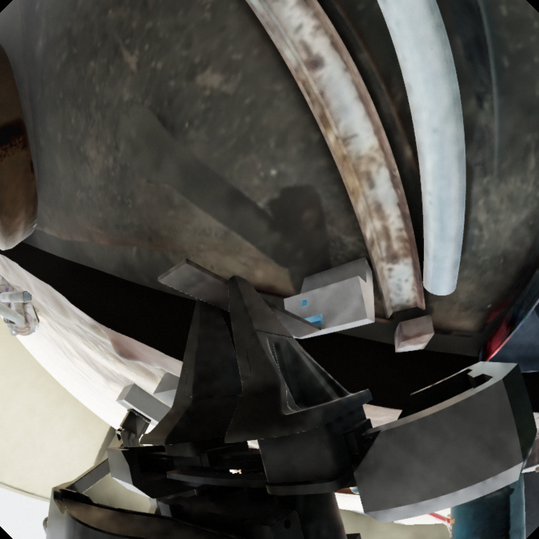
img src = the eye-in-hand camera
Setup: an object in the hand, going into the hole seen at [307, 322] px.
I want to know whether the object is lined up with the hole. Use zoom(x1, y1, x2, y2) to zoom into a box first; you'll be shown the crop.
zoom(250, 290, 350, 390)
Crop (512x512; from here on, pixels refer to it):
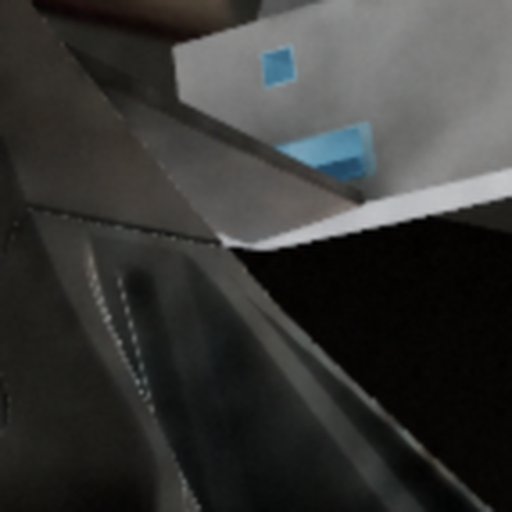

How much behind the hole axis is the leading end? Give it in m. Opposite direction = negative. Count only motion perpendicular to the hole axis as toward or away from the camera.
-0.006

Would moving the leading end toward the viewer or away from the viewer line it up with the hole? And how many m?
0.006 m away

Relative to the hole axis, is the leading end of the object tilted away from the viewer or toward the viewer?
Toward

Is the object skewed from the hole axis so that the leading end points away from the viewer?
No

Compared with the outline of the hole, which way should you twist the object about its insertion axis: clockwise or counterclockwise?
Twist it clockwise.

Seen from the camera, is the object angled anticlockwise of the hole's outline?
Yes

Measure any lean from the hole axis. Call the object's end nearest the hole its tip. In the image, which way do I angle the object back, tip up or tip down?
Tip up

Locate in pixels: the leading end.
(307, 221)

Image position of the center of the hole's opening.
(291, 167)

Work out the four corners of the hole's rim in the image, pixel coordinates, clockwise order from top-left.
(222, 161), (359, 127), (365, 173), (227, 205)

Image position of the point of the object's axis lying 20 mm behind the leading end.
(235, 189)

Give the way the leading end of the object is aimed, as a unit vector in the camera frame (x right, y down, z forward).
[0.60, 0.40, 0.69]

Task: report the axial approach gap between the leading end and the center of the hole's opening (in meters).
0.003

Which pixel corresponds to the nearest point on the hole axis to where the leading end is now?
(282, 165)

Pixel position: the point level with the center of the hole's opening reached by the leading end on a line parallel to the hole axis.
(316, 222)
